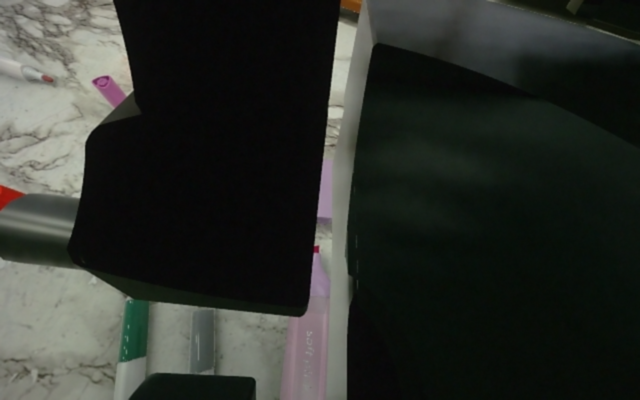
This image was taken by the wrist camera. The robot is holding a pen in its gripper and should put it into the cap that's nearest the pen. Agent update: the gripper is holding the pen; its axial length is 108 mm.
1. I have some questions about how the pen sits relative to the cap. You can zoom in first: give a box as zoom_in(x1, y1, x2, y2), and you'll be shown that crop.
zoom_in(250, 180, 360, 290)
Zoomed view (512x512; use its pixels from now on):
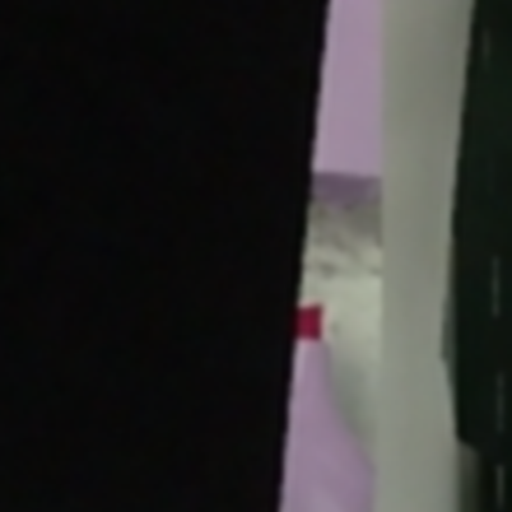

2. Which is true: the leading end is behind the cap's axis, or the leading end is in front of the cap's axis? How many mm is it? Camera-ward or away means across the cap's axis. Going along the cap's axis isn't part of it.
Unclear from this view: somewhere between 10.0 mm in front and 1.0 mm behind. I'd look again from closer, or from another side.

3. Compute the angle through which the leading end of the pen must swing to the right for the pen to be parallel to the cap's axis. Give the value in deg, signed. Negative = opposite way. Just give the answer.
0

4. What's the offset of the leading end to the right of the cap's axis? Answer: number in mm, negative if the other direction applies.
-4.2

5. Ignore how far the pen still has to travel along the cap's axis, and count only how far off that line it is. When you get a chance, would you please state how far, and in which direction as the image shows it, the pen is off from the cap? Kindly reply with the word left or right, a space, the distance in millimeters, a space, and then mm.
left 4.2 mm
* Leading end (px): [309, 302]
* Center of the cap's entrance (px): [346, 188]
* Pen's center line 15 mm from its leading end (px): [301, 412]
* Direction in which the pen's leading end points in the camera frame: [0.07, -0.91, 0.40]

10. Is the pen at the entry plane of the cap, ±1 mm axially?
No
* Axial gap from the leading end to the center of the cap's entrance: 17.5 mm
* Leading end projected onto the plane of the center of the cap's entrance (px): [317, 181]
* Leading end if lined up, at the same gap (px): [338, 307]
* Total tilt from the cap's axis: 3°
